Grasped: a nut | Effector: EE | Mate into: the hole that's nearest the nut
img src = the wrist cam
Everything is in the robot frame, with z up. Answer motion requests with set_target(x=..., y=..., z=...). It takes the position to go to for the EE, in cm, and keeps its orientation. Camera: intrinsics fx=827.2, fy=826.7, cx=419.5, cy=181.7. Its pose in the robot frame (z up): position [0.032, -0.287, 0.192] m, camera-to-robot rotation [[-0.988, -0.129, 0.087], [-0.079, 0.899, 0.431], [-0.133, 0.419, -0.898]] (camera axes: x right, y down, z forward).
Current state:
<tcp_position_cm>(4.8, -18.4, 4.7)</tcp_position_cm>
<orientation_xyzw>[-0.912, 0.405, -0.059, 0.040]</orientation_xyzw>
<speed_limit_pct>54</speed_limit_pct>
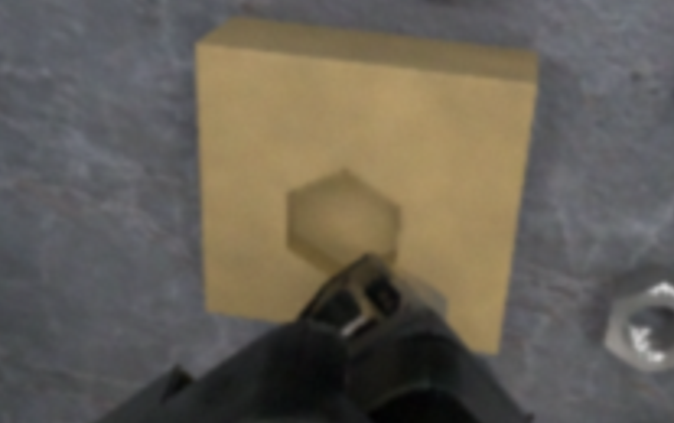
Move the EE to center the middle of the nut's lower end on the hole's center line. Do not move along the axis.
set_target(x=6.4, y=-19.3, z=4.7)
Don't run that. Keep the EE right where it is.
set_target(x=4.8, y=-18.4, z=4.7)
